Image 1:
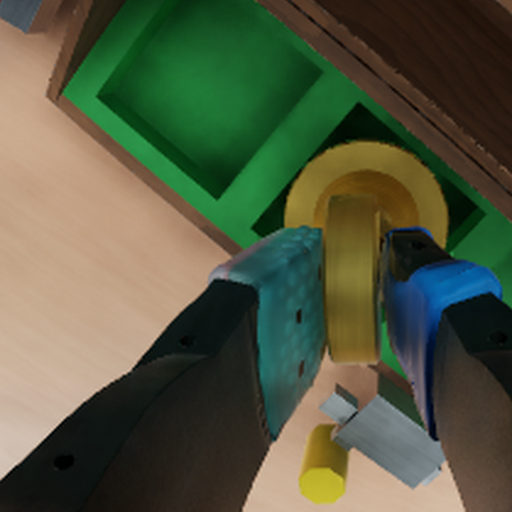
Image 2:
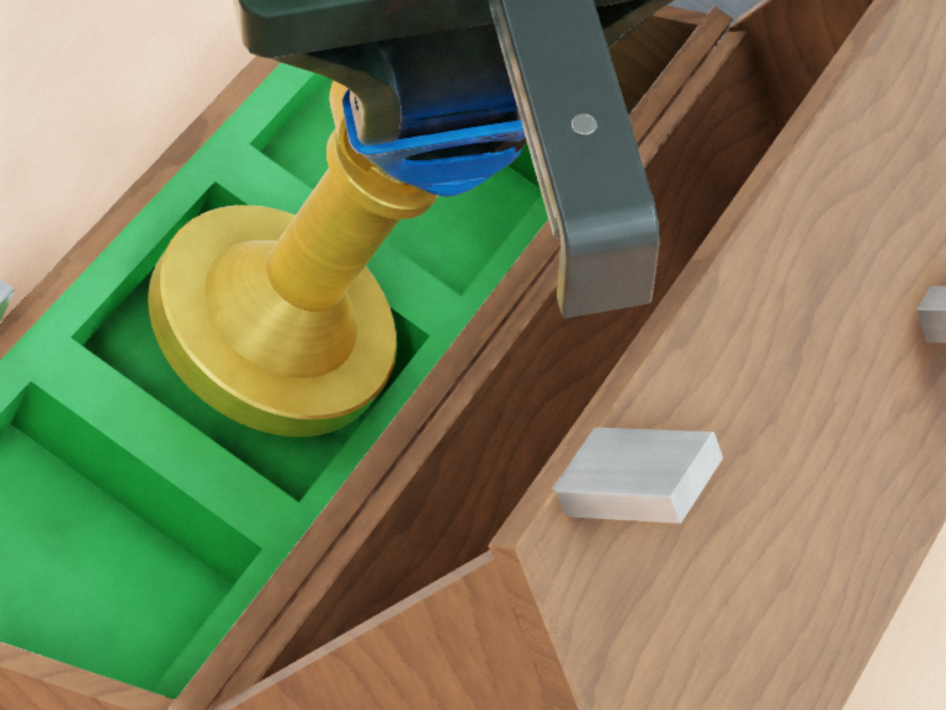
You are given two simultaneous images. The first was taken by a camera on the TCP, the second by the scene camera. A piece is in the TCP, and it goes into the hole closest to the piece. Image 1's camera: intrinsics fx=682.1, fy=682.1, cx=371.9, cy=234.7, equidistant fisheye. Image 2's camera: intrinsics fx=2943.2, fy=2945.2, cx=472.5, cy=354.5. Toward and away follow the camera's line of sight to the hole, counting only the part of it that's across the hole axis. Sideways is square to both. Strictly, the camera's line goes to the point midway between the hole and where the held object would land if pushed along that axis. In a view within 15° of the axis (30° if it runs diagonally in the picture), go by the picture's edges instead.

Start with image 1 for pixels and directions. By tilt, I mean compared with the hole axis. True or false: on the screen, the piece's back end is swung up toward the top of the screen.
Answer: True

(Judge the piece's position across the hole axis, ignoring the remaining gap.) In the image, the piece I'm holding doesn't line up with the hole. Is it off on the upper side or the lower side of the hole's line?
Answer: upper
